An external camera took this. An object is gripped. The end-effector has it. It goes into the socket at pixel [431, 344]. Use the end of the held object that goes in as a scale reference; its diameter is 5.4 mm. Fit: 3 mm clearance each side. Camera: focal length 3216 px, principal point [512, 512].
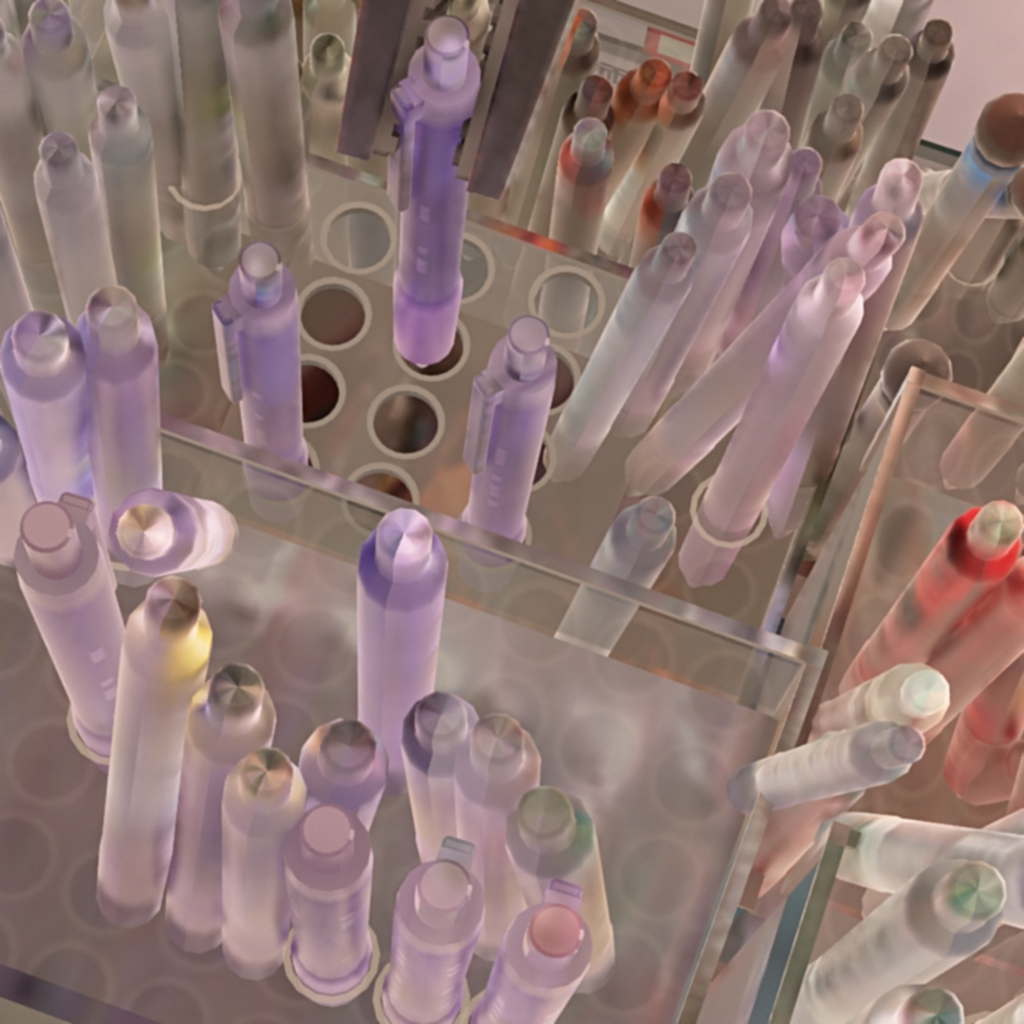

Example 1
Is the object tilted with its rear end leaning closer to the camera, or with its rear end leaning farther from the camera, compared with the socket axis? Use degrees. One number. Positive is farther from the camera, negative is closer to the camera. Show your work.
If it were straight, the object would be seen about 18° from end-on
It's seen about 17° from end-on
Its rear end leans 18 - 17 = 1° closer to the camera, so its lower end points farther from the camera
Answer: -1
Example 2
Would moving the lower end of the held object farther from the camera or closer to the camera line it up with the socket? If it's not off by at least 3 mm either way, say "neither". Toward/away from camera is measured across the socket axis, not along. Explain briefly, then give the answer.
Lower end at [421, 363], socket at [431, 344]
Gap along the axis ≈ 4.9 mm
Pushed straight in, it lands at [421, 372]
Its miss has a component of 28.5 px closer to the camera
Scale that way ≈ 5.4 px/mm
Offset = 28.5 / 5.4 = 5.3 mm
Answer: farther
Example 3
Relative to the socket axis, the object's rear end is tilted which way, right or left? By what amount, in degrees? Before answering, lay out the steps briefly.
Lower end at [421, 363]
50 mm back along its center line: [429, 271]
If it were straight, that would be at [428, 269]
The difference has a component of 0.4 px right
At about 6.25 px/mm, that's 0.4 / 6.25 = 0.1 mm
Its rear end leans asin(0.1 / 50) = 0° that way
Answer: 0°
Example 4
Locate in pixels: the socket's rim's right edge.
[464, 346]
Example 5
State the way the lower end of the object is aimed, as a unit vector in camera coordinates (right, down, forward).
[-0.05, 0.25, 0.97]
